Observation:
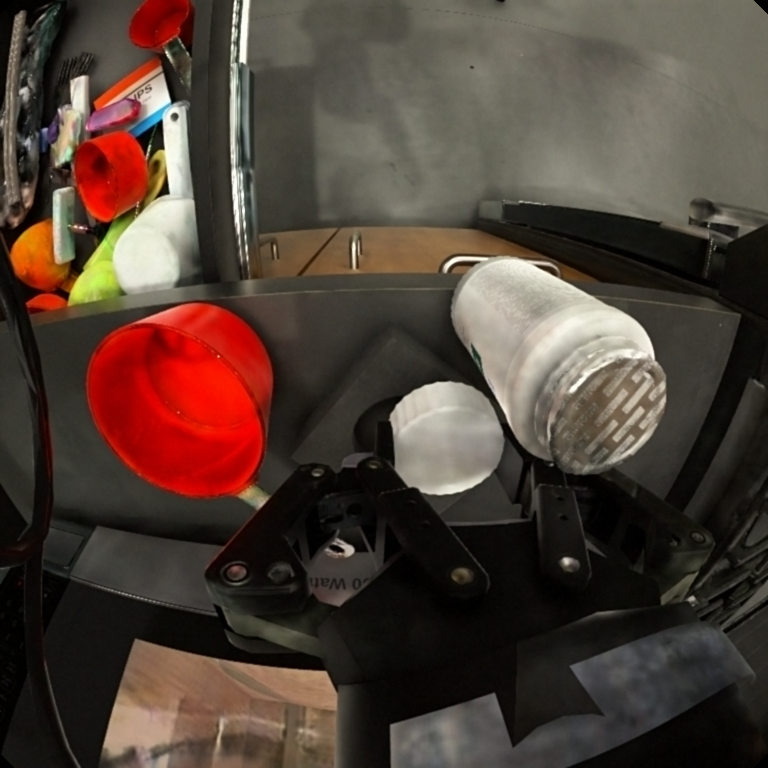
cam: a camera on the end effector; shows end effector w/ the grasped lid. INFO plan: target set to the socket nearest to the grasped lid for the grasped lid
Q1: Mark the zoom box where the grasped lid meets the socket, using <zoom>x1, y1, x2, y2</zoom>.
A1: <zoom>290, 250, 610, 570</zoom>
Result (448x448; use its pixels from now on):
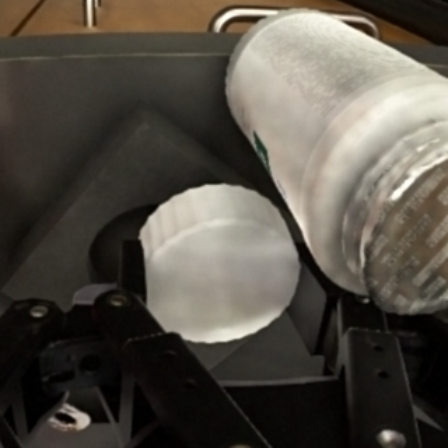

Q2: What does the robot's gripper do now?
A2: Shift the grasped lid 1.94 cm to the left and 1.11 cm away from the viewer. Then push it straight in.
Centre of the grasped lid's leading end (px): [212, 250]
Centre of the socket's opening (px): [158, 264]
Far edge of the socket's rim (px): [170, 315]
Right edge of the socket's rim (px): [228, 249]
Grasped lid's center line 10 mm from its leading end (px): [217, 269]
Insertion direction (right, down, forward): [-0.04, -0.49, 0.87]
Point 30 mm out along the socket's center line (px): [166, 321]
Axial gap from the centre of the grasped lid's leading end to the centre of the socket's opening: 1.28 cm
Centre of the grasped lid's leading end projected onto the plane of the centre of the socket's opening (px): [206, 229]
